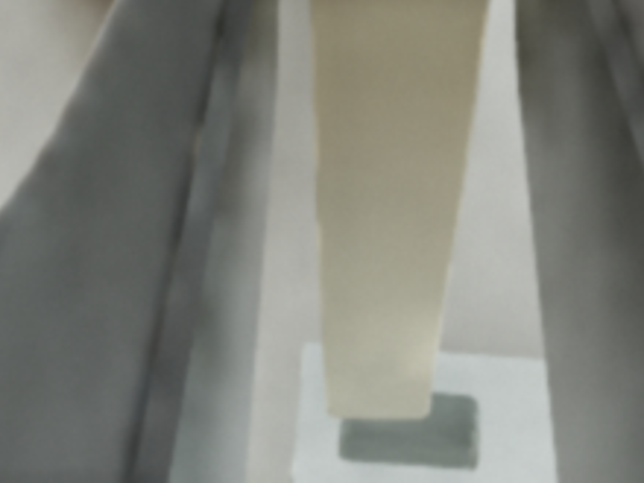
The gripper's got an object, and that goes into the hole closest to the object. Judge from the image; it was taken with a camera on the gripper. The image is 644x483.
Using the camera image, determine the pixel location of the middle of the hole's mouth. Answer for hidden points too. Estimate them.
(409, 427)
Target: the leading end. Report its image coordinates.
(377, 402)
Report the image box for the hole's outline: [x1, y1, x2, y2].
[337, 385, 480, 470]
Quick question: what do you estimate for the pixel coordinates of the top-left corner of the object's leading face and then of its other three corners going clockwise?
(326, 385), (428, 386), (428, 419), (326, 418)
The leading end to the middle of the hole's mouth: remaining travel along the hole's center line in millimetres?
20 mm
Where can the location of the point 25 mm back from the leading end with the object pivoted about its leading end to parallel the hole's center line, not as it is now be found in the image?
(381, 301)
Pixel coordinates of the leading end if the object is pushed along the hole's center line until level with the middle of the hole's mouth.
(374, 468)
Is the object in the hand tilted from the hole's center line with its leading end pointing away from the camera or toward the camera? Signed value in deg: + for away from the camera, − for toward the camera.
+2
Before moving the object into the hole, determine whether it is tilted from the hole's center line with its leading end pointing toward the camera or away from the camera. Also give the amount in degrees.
2 degrees away
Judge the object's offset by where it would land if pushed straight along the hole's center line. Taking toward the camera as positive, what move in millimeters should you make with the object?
-5 mm
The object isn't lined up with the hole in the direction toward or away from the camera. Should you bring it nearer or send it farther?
Farther
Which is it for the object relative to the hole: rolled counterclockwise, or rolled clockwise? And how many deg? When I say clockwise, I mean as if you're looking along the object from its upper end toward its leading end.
4 degrees counterclockwise
